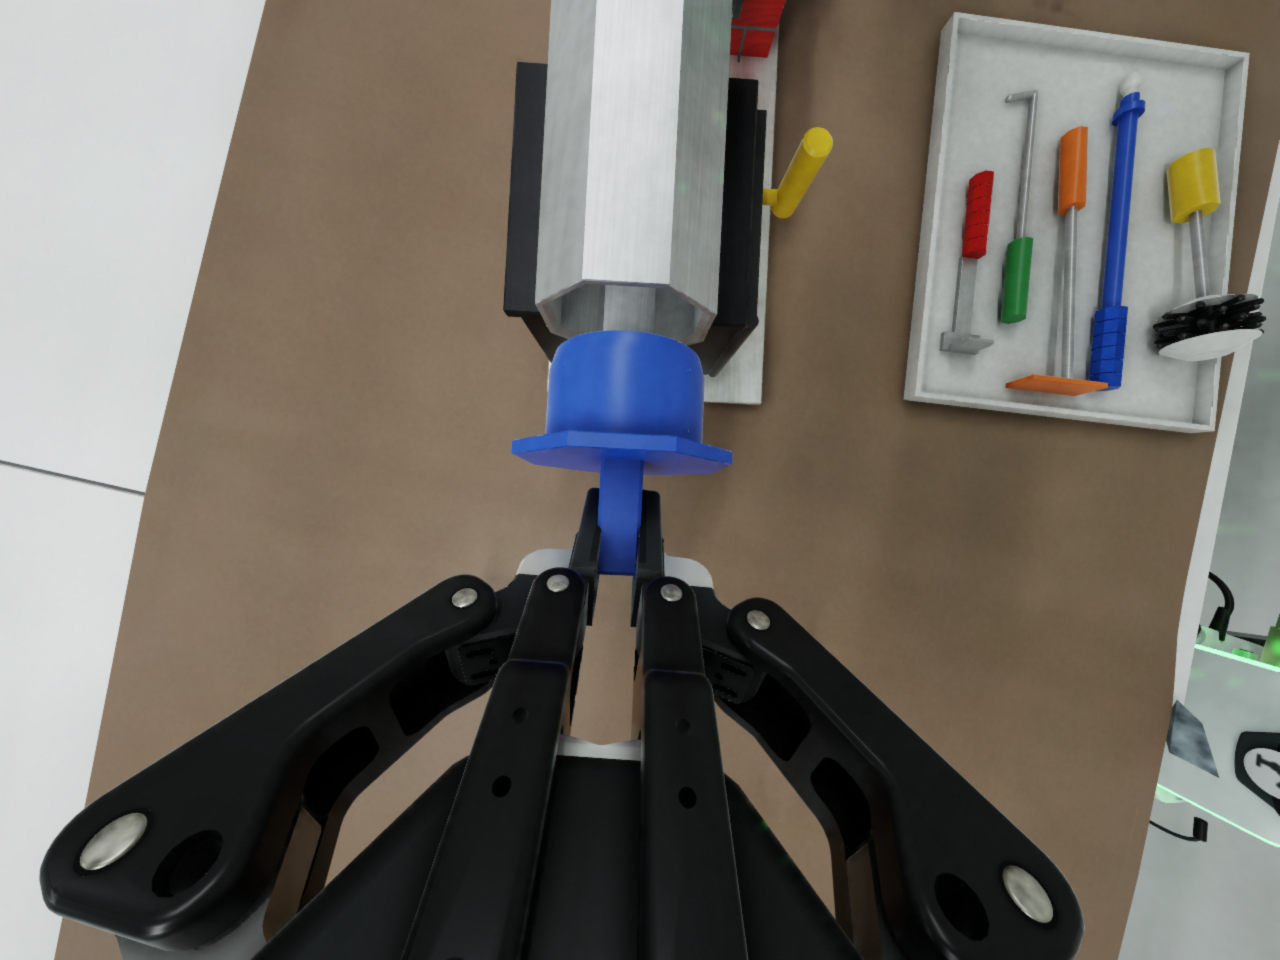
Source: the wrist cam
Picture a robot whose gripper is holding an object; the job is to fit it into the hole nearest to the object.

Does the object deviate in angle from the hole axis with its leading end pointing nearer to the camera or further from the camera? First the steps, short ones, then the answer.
If it were straight, the object would be seen about 73° from end-on
It's seen about 69° from end-on
Its back end leans 73 - 69 = 4° nearer to the camera, so its leading end points further from the camera
So: further

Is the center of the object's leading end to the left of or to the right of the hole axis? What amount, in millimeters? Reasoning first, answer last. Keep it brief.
Leading end at (628, 362), hole at (626, 324)
Gap along the axis ≈ 16.5 mm
Pushed straight in, it lands at (630, 310)
Its miss has a component of 3.5 px to the right
Scale that way ≈ 3.0 px/mm
Offset = 3.5 / 3.0 = 1.2 mm
So: right, 1.2 mm

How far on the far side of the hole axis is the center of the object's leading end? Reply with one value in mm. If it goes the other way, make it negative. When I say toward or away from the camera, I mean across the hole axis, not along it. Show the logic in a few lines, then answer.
Leading end at (628, 362), hole at (626, 324)
Gap along the axis ≈ 16.5 mm
Pushed straight in, it lands at (630, 310)
Its miss has a component of 14.0 px nearer to the camera
Scale that way ≈ 1.25 px/mm
Offset = 14.0 / 1.25 = 11.2 mm
So: -11.2

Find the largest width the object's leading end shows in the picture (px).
147 px

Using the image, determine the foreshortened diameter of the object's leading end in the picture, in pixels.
55 px

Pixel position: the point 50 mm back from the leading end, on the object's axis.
(620, 519)

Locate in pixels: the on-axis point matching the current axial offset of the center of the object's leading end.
(624, 371)
